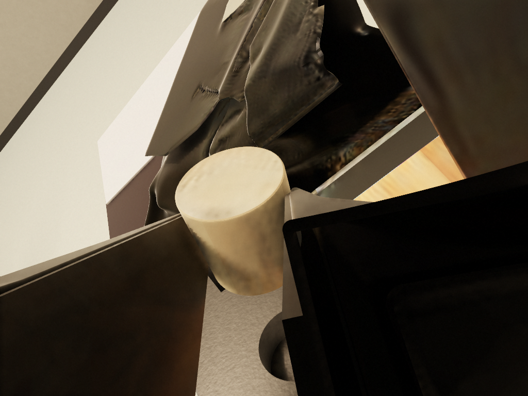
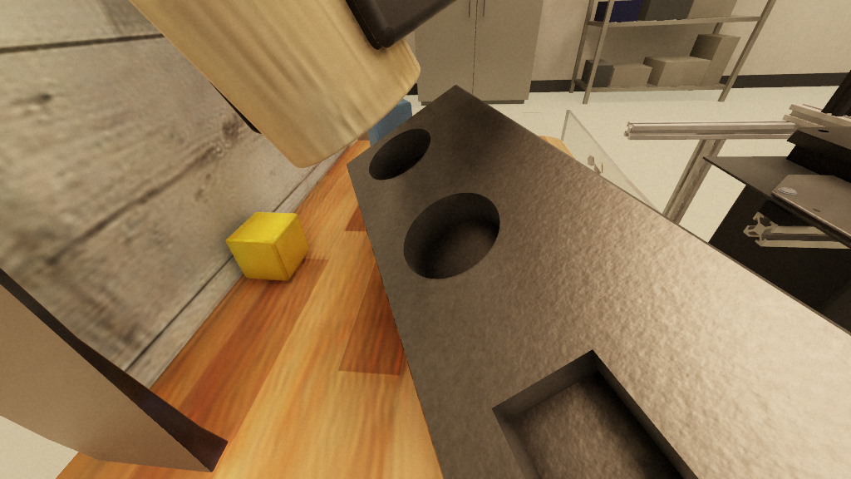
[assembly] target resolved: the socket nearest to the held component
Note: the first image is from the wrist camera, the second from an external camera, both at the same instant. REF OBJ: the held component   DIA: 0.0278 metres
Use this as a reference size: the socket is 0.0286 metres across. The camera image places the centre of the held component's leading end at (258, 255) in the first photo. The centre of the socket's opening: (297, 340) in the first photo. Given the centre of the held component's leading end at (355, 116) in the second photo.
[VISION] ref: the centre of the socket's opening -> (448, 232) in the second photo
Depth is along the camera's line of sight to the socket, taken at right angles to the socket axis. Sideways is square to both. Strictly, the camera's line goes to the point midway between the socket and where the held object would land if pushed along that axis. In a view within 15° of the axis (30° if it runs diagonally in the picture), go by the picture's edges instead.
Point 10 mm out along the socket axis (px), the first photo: (289, 323)
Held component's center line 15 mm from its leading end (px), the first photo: (244, 220)
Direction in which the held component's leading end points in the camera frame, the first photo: [0.24, 0.73, 0.64]
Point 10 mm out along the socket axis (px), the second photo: (432, 209)
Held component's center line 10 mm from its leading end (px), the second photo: (314, 62)
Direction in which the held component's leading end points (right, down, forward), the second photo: [0.52, 0.63, 0.58]
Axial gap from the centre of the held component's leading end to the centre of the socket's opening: 40 mm
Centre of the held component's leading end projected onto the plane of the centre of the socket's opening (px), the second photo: (447, 240)
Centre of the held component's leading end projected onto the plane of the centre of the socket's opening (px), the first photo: (295, 333)
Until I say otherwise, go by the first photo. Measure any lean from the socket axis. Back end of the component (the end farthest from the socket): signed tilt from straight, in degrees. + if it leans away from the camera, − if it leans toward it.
-7°
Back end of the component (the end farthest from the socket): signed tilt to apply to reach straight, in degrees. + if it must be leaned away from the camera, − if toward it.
7°
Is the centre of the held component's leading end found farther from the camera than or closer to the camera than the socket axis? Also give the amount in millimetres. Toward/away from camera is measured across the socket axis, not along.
3 mm farther
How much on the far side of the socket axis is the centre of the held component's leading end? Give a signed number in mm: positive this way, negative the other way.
3
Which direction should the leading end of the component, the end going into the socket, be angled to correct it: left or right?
right
